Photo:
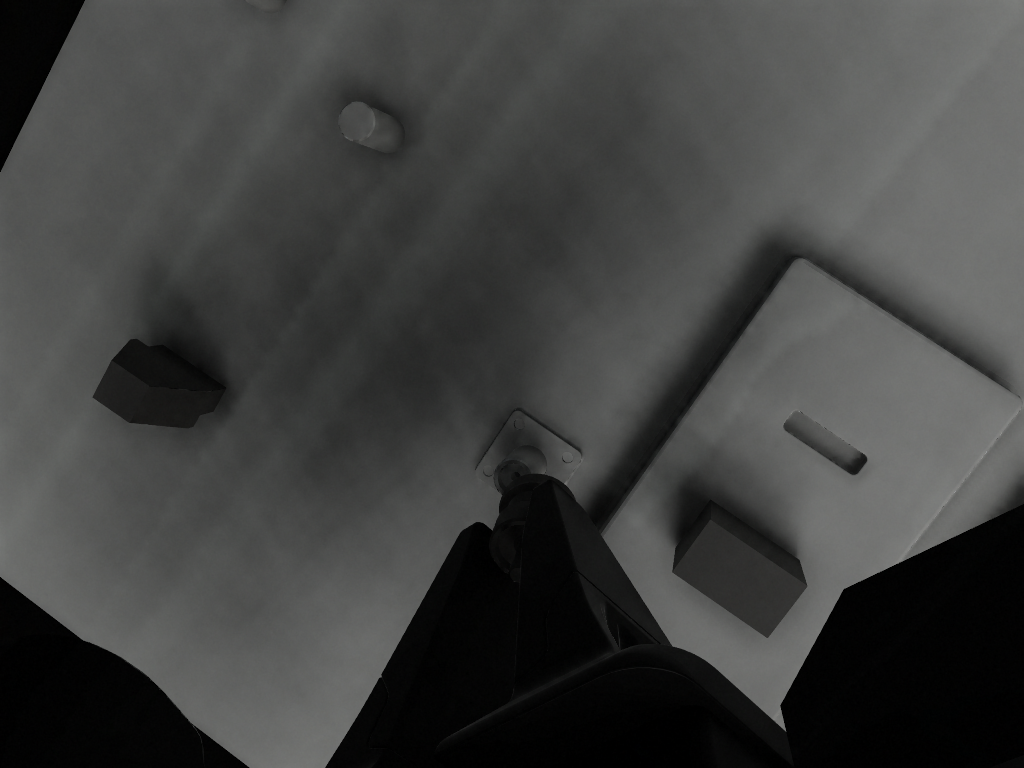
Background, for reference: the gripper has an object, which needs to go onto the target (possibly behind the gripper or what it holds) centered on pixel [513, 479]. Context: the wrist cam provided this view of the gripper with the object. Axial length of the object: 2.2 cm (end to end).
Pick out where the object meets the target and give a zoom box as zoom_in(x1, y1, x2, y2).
zoom_in(460, 420, 650, 610)
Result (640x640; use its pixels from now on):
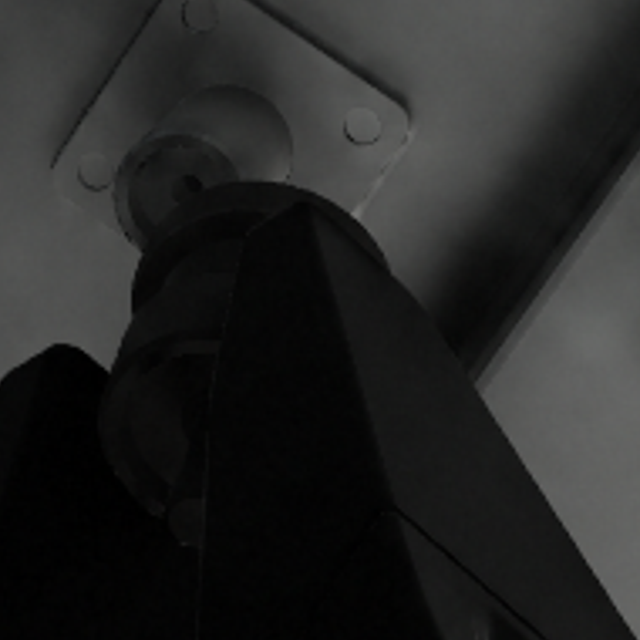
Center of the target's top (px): (179, 199)
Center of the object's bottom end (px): (268, 288)
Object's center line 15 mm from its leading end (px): (222, 441)
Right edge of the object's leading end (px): (397, 294)
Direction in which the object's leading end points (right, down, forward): [0.19, -0.43, 0.88]
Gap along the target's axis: 5.4 mm
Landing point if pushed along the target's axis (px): (284, 266)
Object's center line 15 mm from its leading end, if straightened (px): (218, 355)

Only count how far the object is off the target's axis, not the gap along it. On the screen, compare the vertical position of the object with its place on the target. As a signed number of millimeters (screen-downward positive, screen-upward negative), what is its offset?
+3.7 mm

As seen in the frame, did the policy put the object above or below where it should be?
Below

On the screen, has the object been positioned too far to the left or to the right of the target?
It has been positioned too far to the right.

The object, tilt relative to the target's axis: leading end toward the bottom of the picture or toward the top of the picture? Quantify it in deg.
Up, 19°

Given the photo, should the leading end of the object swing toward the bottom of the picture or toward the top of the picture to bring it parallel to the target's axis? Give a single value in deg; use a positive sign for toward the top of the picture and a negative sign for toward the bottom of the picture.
-19
